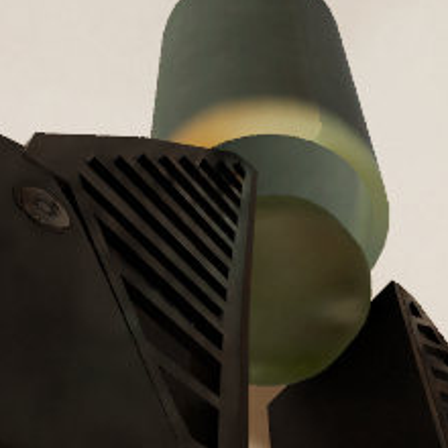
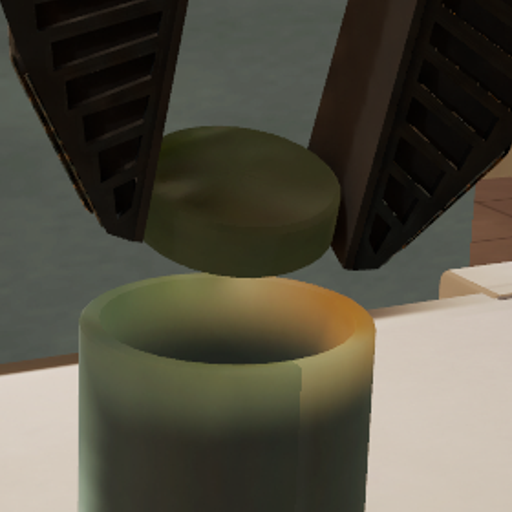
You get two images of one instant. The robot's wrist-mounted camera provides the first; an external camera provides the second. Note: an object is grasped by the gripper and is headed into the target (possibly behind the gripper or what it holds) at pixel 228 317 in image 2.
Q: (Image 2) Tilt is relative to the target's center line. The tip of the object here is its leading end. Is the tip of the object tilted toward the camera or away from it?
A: away
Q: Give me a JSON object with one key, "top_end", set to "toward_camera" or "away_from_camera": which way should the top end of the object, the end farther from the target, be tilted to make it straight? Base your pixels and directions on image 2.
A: {"top_end": "away_from_camera"}
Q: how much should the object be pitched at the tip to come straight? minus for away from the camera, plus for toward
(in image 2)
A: +16°
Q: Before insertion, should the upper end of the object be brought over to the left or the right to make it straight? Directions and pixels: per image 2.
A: left
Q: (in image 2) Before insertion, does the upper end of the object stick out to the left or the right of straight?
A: right
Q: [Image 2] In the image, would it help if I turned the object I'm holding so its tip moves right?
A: Yes
